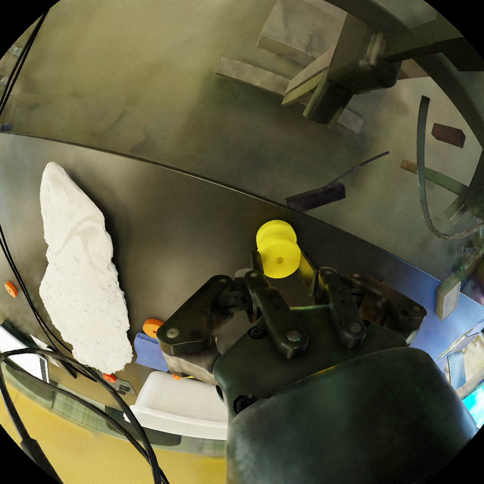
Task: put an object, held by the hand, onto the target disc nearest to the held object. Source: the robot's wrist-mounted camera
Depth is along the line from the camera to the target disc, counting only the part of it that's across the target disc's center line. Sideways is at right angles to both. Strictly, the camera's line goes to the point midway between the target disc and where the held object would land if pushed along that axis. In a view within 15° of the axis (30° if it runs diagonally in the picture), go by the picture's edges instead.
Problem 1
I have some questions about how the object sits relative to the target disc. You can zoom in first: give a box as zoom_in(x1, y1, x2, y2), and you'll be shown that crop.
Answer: zoom_in(220, 210, 320, 310)
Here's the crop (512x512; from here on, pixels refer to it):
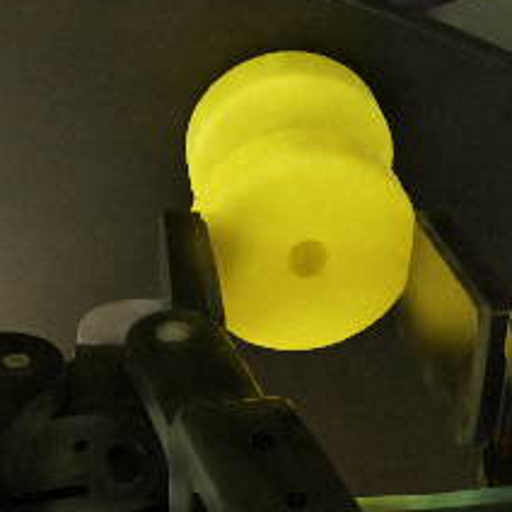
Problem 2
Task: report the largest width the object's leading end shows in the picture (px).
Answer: 220
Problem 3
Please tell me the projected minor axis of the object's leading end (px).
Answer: 187
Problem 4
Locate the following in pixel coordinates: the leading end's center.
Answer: (296,224)
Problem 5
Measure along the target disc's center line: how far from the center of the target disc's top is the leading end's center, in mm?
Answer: 13.7 mm
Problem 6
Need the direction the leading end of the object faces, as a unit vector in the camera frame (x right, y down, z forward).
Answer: [-0.03, -0.44, 0.90]
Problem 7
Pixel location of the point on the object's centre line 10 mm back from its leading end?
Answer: (307,256)
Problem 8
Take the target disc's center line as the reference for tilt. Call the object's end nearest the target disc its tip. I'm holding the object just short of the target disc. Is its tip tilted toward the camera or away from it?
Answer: Away from the camera.
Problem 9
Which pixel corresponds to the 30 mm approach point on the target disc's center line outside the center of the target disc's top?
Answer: (328,272)
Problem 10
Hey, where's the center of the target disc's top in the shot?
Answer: (294,169)
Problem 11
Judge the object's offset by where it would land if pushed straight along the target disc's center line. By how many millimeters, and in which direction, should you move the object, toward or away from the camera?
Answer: 1.5 mm toward the camera
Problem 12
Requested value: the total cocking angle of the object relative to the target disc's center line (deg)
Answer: 5
